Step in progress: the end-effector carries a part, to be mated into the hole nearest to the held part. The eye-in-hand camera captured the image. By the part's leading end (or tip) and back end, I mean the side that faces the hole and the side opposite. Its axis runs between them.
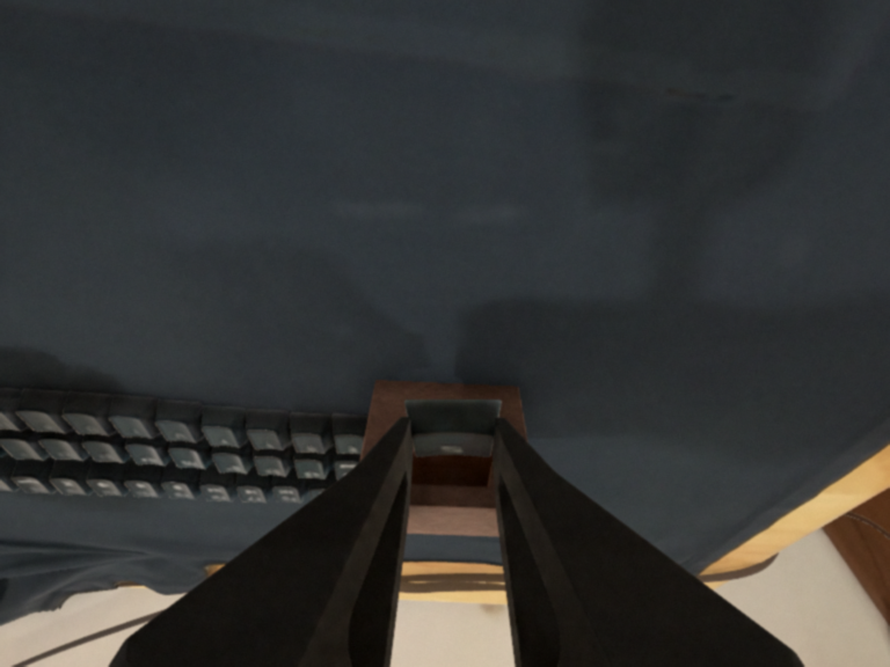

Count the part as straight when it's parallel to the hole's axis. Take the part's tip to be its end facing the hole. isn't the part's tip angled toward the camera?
no
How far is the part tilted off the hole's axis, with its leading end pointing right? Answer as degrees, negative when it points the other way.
3
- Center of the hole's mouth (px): [450, 467]
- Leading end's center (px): [452, 443]
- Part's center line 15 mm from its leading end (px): [452, 417]
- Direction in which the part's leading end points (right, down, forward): [0.01, 0.70, 0.72]
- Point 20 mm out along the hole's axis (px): [454, 431]
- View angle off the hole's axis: 30°
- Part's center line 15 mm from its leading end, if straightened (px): [456, 413]
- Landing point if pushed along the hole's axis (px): [450, 466]
